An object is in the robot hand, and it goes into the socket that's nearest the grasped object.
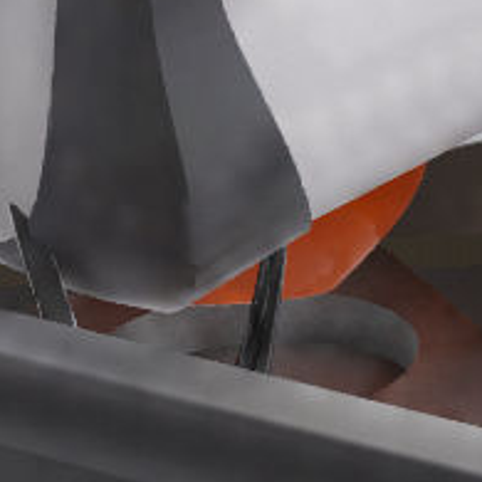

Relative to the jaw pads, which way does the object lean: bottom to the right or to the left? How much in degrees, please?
Hard to tell from this view: probably between 26° left and 39° right. I'd look again from closer, or from another side.
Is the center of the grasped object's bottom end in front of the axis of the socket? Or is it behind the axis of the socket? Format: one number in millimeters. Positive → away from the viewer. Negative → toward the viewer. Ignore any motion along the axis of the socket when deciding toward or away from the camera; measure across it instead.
+11
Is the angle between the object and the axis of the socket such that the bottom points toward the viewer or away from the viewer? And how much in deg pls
toward, 16°
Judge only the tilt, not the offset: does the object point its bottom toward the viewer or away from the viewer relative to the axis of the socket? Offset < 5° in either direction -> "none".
toward
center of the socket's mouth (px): (249, 355)
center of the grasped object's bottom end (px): (235, 293)
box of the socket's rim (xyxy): [81, 290, 417, 425]
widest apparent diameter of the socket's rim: 338 px
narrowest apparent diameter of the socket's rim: 131 px
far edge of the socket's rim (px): (243, 292)
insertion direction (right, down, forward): [0.09, 0.91, 0.40]
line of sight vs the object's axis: 84°
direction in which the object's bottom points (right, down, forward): [0.06, 0.99, 0.14]
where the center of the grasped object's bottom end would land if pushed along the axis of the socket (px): (240, 339)
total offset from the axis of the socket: 11 mm
